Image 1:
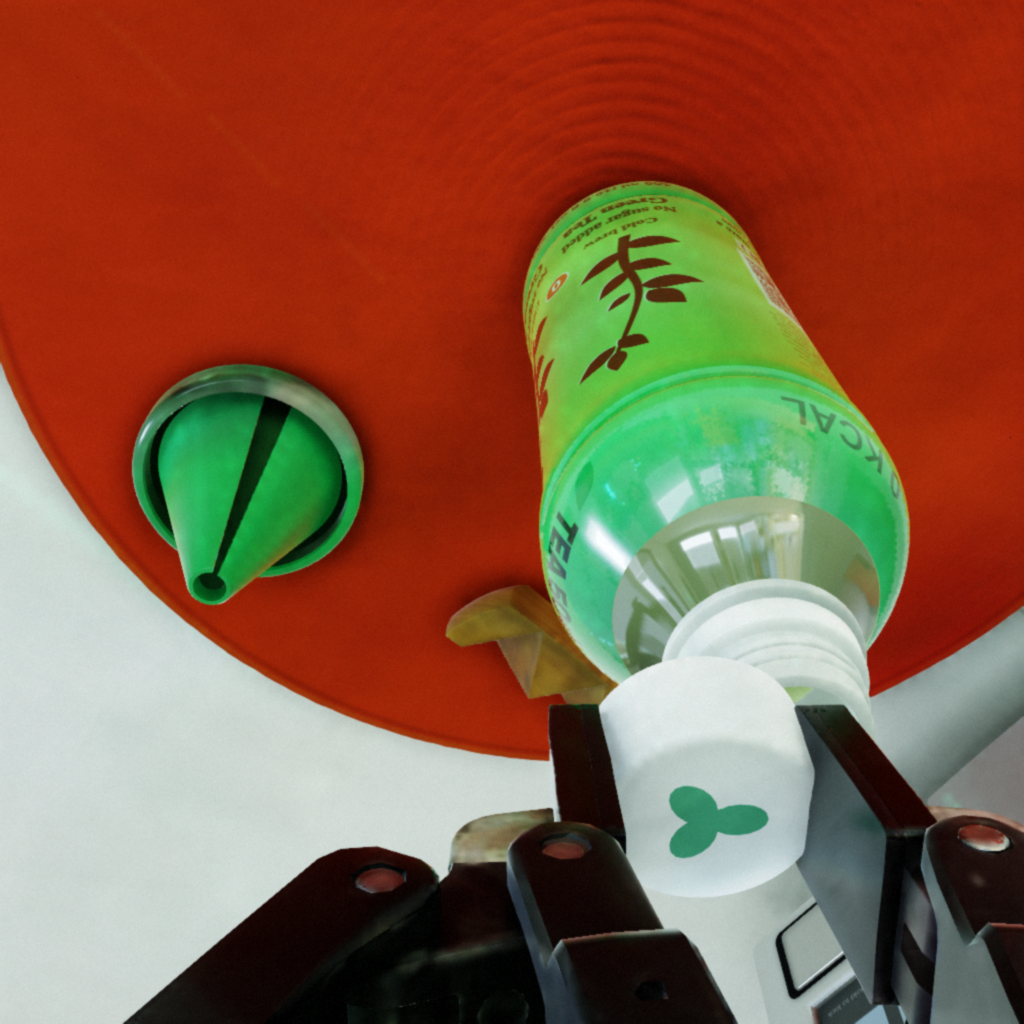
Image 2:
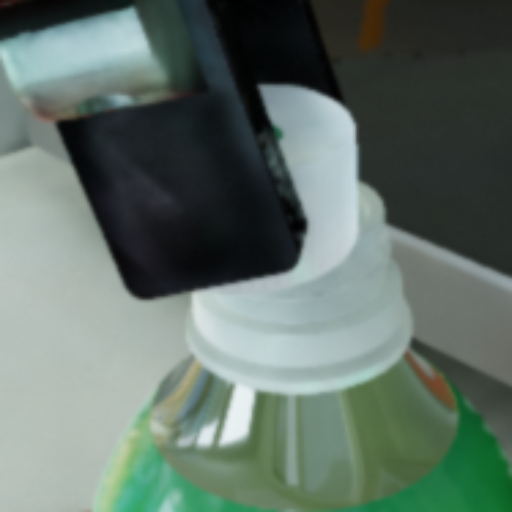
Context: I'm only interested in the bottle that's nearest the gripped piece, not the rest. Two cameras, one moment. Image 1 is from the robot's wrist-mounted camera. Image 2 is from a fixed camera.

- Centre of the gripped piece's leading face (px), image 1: [691, 738]
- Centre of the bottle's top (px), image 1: [789, 744]
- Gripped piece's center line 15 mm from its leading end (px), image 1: [709, 814]
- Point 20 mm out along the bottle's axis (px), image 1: [822, 844]
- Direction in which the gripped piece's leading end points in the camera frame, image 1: [-0.02, -0.51, 0.86]
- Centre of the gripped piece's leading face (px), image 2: [239, 236]
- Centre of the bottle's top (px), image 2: [293, 207]
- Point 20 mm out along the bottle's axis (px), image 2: [288, 76]
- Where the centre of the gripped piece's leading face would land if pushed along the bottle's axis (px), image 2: [240, 260]
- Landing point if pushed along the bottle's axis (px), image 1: [688, 722]
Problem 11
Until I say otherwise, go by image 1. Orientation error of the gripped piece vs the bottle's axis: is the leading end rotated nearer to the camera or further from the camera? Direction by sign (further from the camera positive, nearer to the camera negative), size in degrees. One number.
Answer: -1
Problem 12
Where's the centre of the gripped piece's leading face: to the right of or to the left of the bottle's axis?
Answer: Left
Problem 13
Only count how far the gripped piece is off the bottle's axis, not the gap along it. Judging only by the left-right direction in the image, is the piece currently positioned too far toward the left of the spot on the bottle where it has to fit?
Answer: Yes
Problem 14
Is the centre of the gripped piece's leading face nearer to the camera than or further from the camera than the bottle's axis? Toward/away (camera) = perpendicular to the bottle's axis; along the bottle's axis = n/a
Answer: Nearer
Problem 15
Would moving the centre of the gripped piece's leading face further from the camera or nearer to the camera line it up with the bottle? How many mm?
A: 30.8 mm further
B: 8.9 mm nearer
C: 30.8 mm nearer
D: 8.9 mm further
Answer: D
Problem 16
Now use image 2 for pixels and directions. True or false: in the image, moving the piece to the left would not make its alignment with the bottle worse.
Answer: False
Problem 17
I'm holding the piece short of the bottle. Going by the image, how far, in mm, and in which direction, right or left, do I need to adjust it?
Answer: 7.5 mm, right
